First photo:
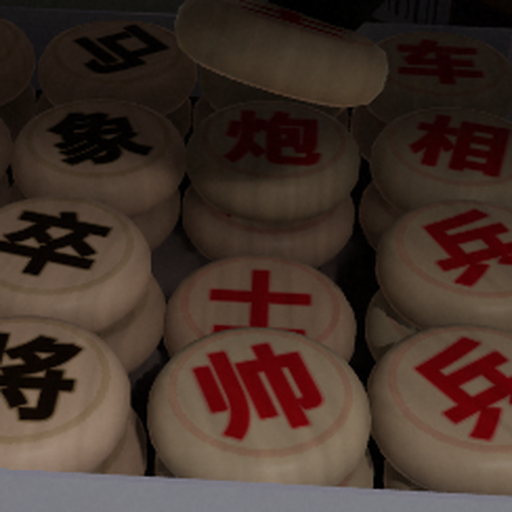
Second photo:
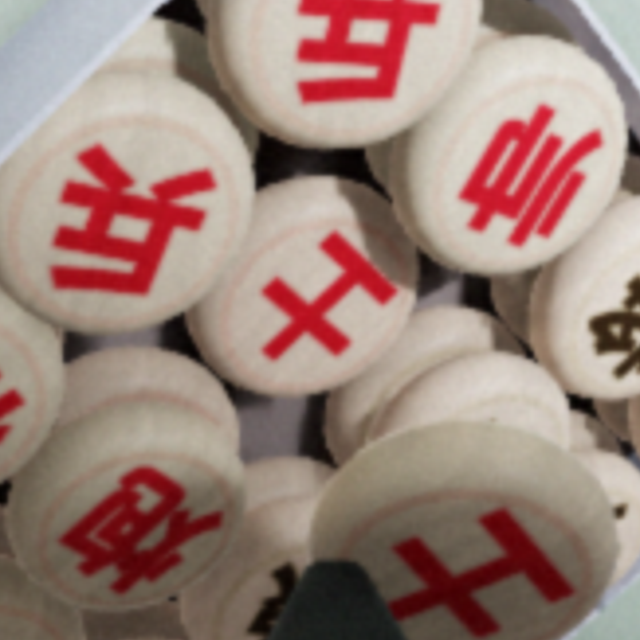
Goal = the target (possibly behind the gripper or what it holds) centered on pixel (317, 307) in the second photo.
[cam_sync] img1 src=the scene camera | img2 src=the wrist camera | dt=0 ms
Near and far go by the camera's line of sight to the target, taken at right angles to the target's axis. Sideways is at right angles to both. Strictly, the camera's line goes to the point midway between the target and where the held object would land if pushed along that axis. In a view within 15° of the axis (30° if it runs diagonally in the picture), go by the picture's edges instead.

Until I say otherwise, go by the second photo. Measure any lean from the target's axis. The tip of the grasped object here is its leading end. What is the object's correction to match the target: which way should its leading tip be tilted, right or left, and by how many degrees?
Left, 24 degrees
